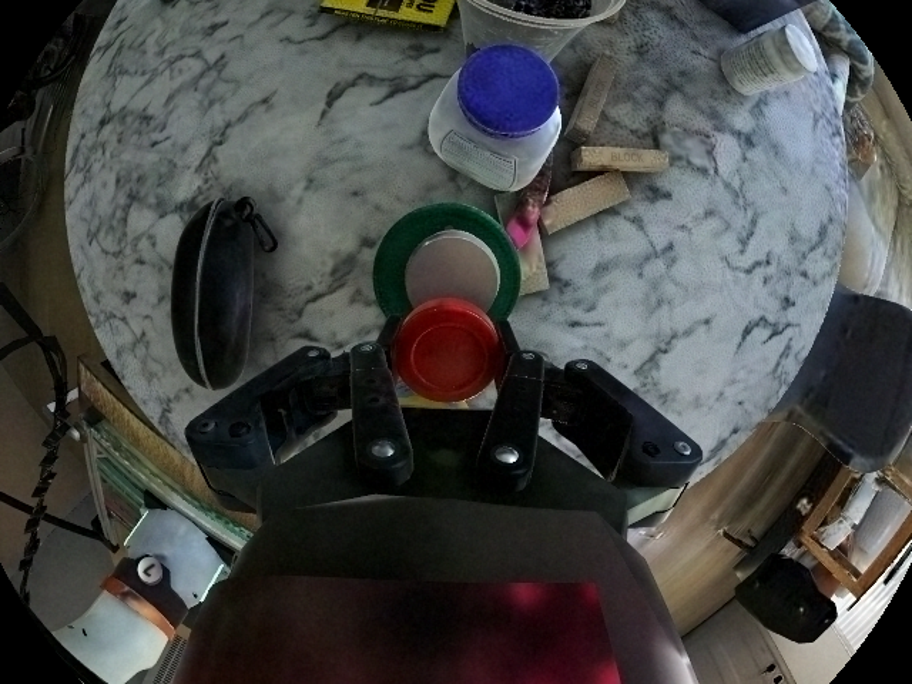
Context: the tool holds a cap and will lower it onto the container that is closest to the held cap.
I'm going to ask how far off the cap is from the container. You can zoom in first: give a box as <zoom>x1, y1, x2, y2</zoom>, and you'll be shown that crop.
<zoom>280, 140, 630, 490</zoom>
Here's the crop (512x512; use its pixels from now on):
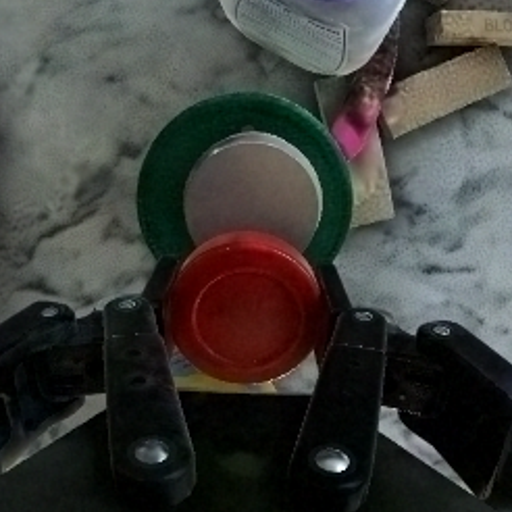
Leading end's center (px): (246, 300)
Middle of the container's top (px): (252, 210)
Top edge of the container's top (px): (251, 141)
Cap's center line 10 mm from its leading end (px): (245, 314)
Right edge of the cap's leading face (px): (318, 300)
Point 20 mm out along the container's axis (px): (250, 222)
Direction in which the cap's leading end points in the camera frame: [0.00, -0.39, 0.92]
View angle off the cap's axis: 23 degrees

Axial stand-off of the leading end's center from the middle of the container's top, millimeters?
Unclear when looking along the axis: roughly 0 to 13 mm. A side view would settle it.
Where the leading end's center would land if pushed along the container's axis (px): (246, 298)
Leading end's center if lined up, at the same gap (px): (251, 211)
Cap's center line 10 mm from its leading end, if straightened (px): (245, 312)

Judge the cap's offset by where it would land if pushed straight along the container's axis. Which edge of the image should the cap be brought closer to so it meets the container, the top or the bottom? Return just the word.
top

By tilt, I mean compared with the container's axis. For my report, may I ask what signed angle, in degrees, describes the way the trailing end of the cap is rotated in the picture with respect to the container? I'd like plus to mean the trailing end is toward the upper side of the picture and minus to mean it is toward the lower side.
-5°
